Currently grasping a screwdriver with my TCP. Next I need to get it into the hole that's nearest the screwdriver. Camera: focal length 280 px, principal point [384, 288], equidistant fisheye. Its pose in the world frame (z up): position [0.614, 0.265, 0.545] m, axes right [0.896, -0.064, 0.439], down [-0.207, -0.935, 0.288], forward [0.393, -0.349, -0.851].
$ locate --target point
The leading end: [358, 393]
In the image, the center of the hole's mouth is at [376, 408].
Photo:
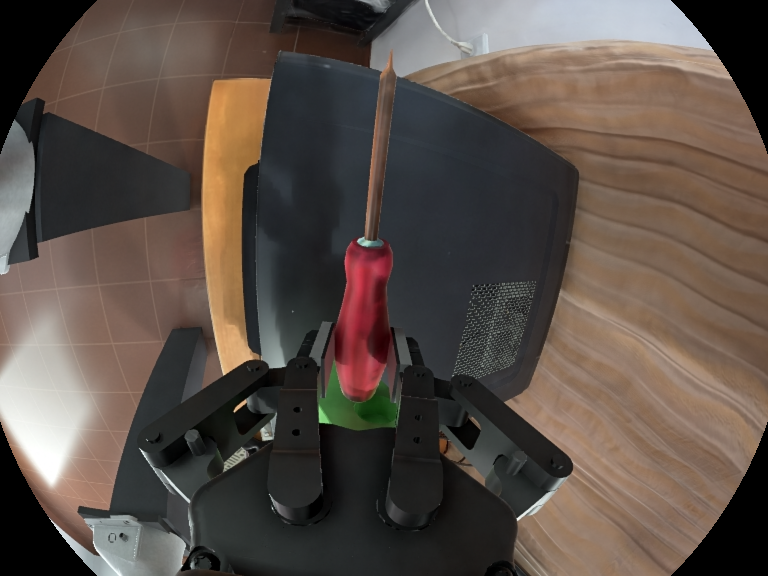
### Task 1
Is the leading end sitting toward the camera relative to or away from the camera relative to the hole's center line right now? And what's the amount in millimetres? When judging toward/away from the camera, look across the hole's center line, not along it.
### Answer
Away, 6.9 mm
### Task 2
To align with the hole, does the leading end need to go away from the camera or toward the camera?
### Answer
Toward
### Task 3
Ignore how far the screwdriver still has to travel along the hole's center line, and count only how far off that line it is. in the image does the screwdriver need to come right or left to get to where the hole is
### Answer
right
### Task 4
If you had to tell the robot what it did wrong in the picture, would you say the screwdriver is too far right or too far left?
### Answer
I'd say it's too far left.
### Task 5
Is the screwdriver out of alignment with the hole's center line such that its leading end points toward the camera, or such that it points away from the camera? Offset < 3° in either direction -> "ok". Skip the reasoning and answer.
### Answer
Away
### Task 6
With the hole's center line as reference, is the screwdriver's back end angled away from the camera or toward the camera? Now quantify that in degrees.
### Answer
Toward, 14°
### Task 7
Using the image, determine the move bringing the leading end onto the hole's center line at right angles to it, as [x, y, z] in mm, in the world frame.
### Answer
[7.9, -1.7, 12.1]
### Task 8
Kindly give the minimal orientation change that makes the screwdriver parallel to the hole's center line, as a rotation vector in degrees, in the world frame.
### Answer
[-12, 3, -7]
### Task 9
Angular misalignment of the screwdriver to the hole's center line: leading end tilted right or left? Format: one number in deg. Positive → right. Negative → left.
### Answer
1
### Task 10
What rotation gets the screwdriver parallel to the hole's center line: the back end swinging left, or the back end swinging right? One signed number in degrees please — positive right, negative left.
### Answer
1
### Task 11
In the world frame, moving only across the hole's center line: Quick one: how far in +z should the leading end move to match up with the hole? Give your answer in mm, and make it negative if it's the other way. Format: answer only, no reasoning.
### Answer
12.1
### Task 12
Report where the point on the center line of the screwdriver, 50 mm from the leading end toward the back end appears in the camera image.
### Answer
[362, 332]
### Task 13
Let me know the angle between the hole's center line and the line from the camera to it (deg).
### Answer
50°
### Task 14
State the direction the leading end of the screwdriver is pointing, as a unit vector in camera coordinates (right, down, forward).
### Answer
[-0.11, 0.87, 0.48]
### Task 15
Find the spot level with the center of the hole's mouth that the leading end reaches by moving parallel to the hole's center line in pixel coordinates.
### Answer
[357, 399]
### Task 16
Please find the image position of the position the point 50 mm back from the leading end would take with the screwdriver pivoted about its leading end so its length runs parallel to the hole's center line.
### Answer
[366, 321]
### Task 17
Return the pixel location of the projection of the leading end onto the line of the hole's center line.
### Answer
[377, 402]
